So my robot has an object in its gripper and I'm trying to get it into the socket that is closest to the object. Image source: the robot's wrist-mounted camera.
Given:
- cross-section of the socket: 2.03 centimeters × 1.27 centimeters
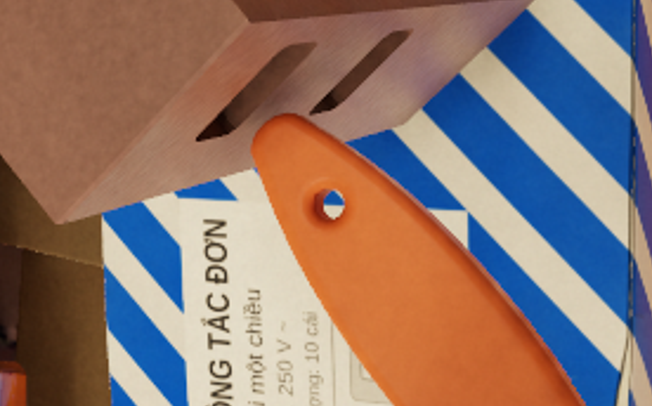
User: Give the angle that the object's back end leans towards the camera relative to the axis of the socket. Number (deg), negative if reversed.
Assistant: 0

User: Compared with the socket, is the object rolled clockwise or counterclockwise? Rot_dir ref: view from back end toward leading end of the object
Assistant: Clockwise

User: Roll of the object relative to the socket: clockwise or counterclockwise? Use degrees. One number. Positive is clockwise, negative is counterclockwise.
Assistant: 15

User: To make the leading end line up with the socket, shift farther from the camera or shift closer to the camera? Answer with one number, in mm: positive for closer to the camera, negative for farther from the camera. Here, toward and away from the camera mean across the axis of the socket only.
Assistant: 10.0

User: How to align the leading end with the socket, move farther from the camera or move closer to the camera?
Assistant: Closer

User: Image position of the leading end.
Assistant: [268, 123]

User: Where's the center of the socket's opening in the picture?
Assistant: [256, 91]

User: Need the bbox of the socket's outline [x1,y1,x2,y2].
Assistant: [189, 40, 323, 143]

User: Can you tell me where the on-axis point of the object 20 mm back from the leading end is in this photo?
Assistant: [353, 228]

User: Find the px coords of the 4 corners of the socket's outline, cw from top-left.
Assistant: [284, 45], [323, 40], [232, 133], [189, 143]

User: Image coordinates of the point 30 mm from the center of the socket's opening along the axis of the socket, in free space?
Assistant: [393, 255]

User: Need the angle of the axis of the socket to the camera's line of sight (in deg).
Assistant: 76

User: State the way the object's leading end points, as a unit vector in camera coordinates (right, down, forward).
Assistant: [-0.62, -0.77, 0.16]

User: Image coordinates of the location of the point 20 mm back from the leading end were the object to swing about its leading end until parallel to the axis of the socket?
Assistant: [355, 227]
